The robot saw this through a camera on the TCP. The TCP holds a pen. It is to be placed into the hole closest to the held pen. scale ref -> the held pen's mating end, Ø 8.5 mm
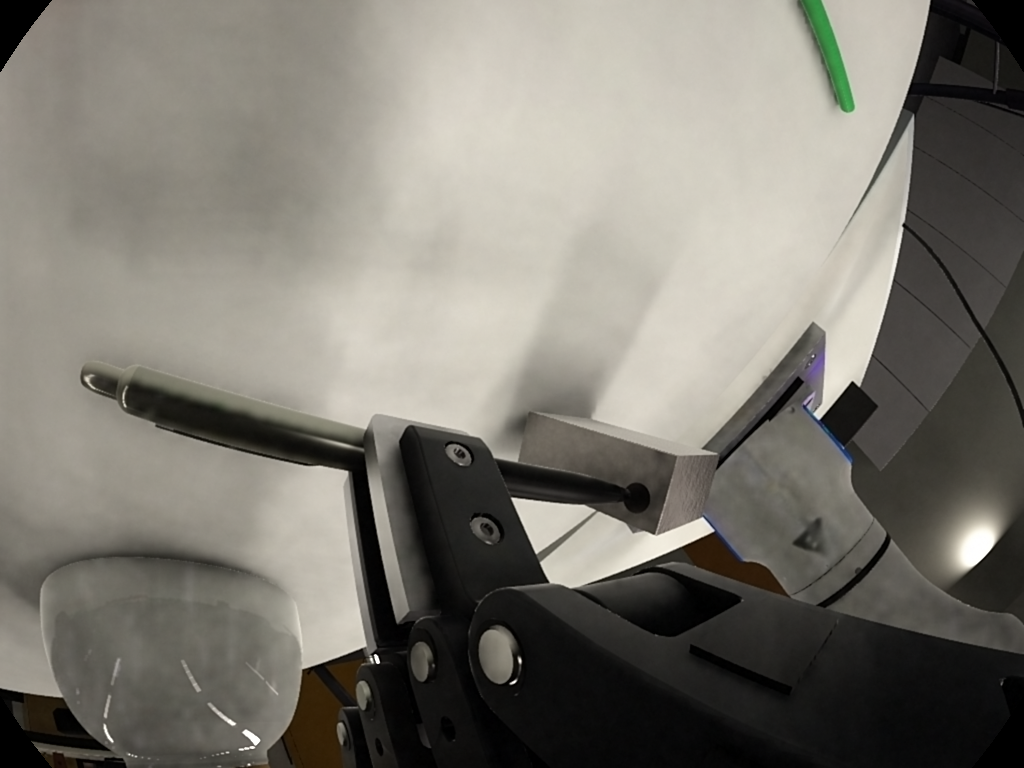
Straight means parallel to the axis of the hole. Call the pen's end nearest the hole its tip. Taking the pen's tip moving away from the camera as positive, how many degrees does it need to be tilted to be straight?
7°
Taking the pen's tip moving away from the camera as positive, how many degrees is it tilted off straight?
-7°
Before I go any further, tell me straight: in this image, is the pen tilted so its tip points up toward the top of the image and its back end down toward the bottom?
No
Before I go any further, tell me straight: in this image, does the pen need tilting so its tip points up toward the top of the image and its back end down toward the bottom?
Yes
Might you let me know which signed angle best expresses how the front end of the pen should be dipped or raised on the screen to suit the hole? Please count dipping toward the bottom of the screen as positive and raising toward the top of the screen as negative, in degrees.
-10°
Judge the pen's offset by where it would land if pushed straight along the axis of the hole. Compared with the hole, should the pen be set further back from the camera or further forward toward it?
Further forward
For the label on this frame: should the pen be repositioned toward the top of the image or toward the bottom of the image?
Bottom
